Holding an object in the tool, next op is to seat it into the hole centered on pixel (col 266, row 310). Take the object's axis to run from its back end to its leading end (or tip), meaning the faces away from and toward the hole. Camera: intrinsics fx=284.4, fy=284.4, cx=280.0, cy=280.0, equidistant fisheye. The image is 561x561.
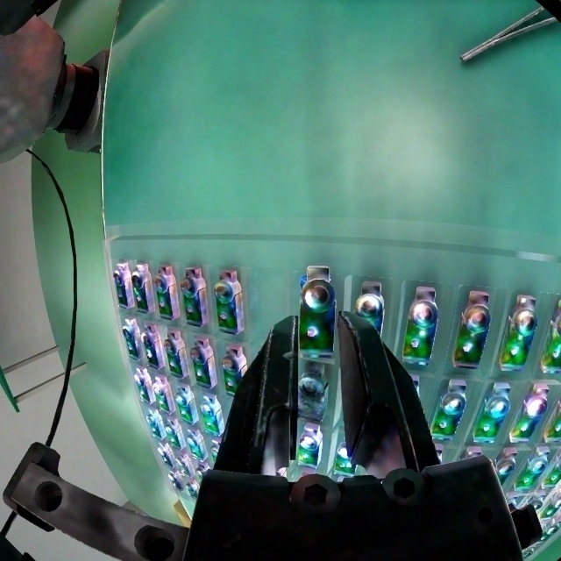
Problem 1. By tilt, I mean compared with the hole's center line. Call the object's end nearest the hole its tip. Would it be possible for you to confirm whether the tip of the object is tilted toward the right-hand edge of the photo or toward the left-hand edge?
It is tilted toward the left-hand edge.

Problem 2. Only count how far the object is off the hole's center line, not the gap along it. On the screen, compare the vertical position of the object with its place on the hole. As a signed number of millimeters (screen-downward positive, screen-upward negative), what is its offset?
-10.1 mm

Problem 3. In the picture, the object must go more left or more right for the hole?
More left

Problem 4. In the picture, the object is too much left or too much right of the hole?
Too much right

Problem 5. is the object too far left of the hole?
no

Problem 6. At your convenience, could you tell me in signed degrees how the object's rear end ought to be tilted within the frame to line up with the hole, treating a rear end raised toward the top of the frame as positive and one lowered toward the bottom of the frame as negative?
-8°

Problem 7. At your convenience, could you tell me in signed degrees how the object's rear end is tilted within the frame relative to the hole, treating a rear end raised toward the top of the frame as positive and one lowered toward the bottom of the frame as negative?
+8°

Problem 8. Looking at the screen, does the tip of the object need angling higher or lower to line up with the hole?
Higher
